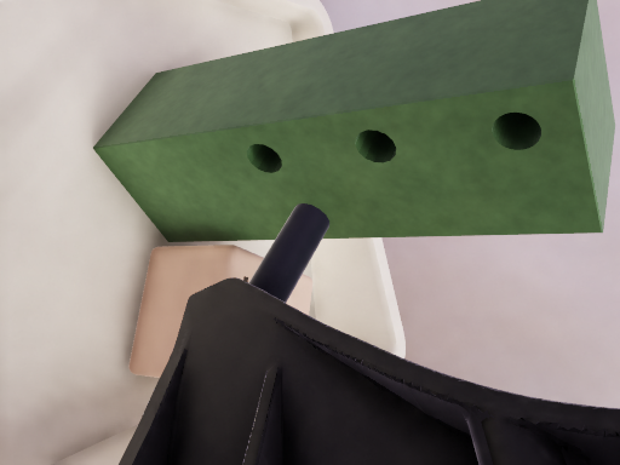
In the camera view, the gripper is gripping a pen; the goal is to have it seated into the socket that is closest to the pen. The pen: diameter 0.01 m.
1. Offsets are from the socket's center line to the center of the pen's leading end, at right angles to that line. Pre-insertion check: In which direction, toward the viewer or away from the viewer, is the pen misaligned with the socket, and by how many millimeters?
Away from the viewer, 5.2 mm
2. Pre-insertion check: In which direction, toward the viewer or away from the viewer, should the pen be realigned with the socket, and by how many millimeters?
Toward the viewer, 5.2 mm
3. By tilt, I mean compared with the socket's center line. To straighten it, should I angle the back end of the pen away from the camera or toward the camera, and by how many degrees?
Toward the camera, 5 degrees
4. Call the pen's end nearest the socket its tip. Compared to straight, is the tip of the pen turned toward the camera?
Yes
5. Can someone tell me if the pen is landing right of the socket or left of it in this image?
It's landing left of it.
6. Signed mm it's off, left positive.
7.2 mm
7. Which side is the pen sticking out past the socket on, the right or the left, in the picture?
left
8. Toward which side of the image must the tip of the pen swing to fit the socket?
Left
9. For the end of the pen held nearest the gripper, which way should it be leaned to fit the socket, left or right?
right
